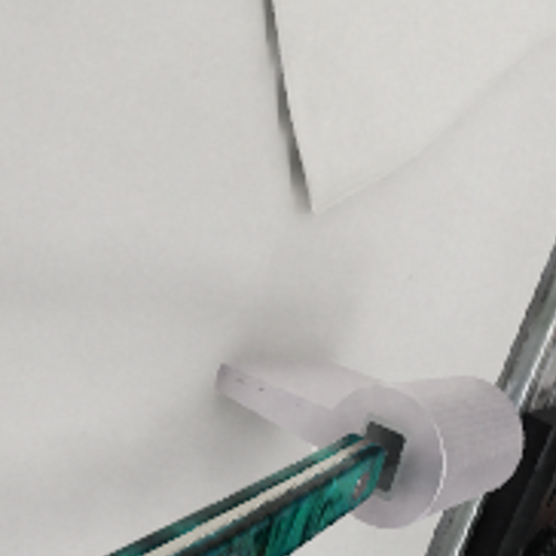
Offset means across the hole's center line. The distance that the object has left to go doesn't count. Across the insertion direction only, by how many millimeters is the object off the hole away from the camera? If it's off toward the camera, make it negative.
+1.5 mm
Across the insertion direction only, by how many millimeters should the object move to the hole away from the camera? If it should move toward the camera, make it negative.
-1.5 mm
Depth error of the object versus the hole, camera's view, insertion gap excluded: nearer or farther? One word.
farther
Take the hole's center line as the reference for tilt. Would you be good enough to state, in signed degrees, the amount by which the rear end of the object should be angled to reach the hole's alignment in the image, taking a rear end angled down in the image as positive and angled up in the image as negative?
-7.5°
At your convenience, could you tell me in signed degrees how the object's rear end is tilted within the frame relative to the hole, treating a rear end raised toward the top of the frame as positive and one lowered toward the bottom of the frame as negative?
-7.5°
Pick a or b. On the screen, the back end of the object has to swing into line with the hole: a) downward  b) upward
b
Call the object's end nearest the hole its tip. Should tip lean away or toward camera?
toward
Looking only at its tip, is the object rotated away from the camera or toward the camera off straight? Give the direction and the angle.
Away from the camera, 4.8°
